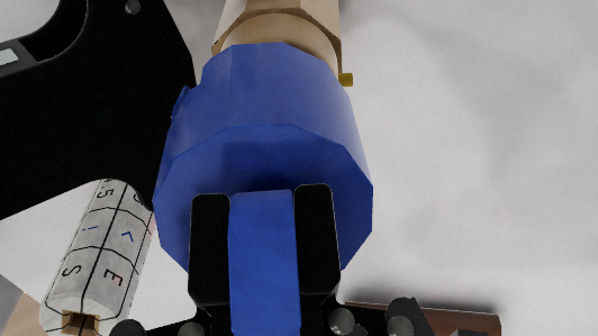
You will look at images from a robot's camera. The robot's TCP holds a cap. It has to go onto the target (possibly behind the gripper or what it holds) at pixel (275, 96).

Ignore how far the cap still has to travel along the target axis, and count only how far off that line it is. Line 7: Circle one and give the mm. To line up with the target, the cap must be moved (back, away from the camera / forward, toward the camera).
Back, away from the camera, 1.7 mm
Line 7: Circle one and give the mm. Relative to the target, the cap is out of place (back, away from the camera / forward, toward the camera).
Forward, toward the camera, 1.7 mm
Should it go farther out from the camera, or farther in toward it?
Farther out from the camera, 1.7 mm.
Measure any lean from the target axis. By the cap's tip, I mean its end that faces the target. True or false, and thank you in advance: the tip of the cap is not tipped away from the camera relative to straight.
False
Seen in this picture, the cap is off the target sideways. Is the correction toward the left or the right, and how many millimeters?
Toward the right, 2.6 mm
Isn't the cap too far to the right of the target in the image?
No
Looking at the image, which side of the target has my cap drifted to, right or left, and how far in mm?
Left, 2.6 mm
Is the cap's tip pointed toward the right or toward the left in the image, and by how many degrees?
Toward the left, 4°
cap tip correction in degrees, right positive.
4
